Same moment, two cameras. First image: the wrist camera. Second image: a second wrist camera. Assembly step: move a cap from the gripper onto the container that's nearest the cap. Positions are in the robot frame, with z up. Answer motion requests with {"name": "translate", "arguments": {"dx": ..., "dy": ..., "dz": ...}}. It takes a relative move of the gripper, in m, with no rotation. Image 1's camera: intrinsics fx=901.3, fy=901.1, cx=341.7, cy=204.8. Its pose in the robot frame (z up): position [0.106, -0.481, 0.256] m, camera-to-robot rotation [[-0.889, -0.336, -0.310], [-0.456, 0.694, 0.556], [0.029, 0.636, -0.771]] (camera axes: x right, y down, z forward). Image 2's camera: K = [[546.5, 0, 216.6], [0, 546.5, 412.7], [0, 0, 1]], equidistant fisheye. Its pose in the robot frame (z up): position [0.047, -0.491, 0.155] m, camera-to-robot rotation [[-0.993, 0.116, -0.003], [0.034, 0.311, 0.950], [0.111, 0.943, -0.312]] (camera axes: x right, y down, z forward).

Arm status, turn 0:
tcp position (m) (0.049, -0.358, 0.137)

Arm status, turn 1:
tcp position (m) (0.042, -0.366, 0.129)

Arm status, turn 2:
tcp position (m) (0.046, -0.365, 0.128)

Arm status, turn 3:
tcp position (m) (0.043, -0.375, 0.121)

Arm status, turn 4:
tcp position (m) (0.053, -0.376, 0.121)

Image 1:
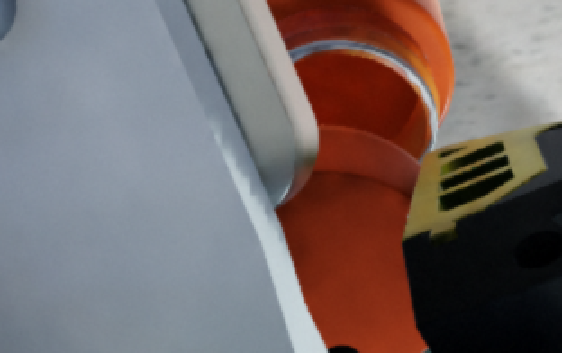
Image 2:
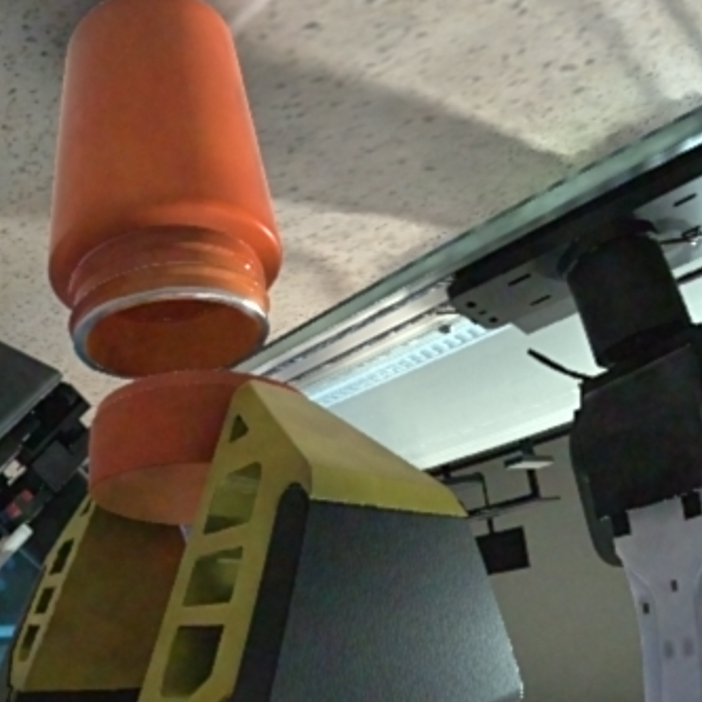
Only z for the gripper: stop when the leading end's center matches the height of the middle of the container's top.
{"name": "translate", "arguments": {"dx": 0.000, "dy": 0.000, "dz": -0.013}}

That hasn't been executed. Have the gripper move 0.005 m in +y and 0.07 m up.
{"name": "translate", "arguments": {"dx": 0.000, "dy": 0.005, "dz": 0.070}}
